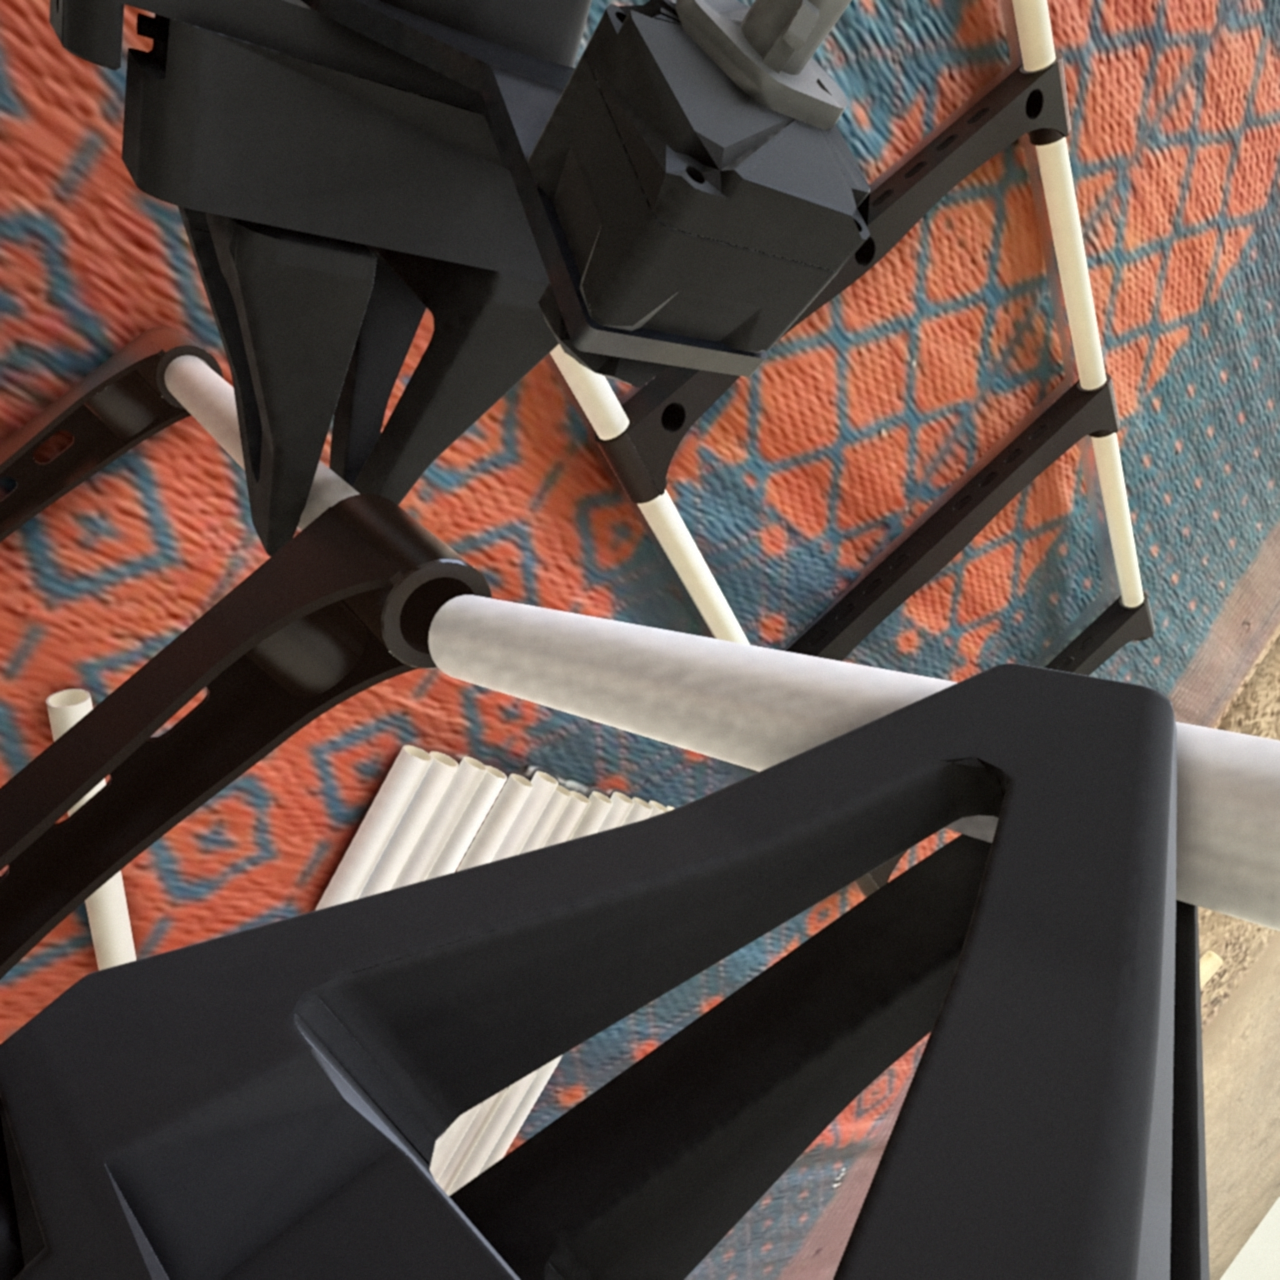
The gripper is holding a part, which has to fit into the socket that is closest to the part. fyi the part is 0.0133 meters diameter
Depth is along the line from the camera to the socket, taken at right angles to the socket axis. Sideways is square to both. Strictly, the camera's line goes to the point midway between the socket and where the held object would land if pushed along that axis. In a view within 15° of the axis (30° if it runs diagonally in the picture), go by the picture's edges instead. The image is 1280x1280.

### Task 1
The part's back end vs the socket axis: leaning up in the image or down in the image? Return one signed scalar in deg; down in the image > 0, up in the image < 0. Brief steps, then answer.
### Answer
Leading end at (466, 637)
50 mm back along its center line: (685, 690)
If it were straight, that would be at (644, 800)
The difference has a component of 107.6 px up in the image
At about 8.31 px/mm, that's 107.6 / 8.31 = 12.9 mm
Its back end leans asin(12.9 / 50) = 15° that way, so its leading end points down in the image
Answer: -15
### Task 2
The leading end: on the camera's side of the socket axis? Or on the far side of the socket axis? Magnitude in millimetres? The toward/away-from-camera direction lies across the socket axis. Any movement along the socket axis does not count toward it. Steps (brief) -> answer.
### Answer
Leading end at (466, 637), socket at (439, 615)
Gap along the axis ≈ 7.4 mm
Pushed straight in, it lands at (447, 619)
Its miss has a component of 7.9 px away from the camera
Scale that way ≈ 5.18 px/mm
Offset = 7.9 / 5.18 = 1.5 mm
Answer: 1.5 mm to the far side
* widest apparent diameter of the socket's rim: 84 px
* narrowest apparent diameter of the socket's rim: 70 px
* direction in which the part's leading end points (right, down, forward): [-0.66, -0.13, 0.74]
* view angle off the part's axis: 32°
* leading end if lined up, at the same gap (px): (458, 633)
